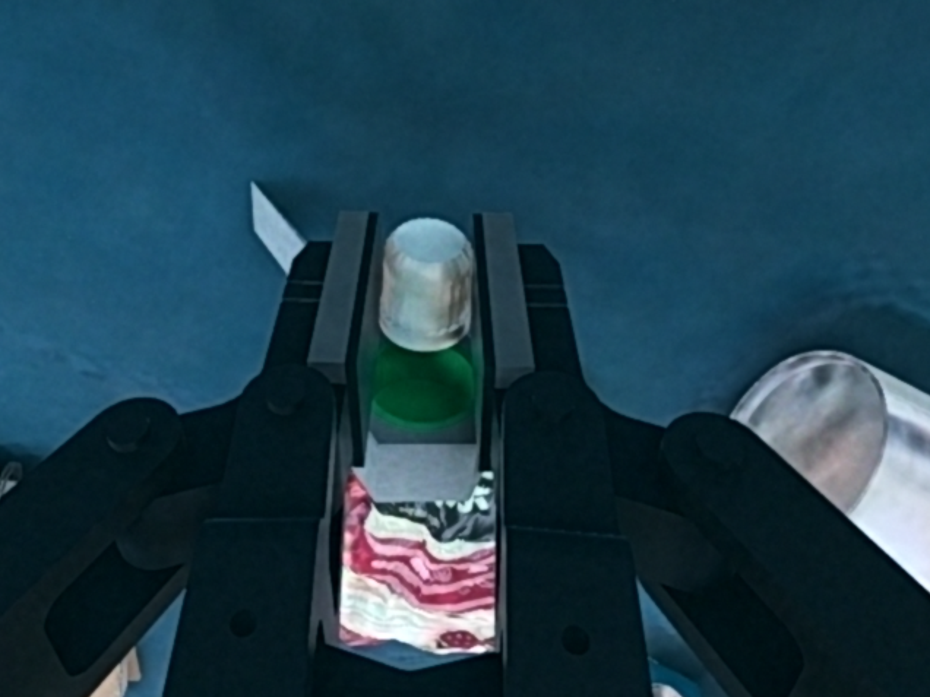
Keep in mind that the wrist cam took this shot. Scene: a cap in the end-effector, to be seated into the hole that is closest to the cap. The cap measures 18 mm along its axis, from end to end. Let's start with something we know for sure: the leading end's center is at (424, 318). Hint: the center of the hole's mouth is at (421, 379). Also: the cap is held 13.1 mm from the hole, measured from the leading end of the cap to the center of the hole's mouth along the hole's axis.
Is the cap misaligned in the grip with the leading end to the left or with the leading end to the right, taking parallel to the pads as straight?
Left
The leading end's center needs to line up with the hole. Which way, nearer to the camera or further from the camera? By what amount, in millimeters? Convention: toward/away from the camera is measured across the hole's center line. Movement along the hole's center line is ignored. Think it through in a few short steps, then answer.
Leading end at (424, 318), hole at (421, 379)
Gap along the axis ≈ 13.1 mm
Pushed straight in, it lands at (419, 371)
Its miss has a component of 8.5 px further from the camera
Scale that way ≈ 4.05 px/mm
Offset = 8.5 / 4.05 = 2.1 mm
Answer: Nearer, 2.1 mm
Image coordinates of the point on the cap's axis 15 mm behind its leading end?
(429, 252)
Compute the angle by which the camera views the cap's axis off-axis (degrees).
46 degrees
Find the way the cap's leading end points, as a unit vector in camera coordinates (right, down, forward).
[-0.02, 0.83, 0.56]
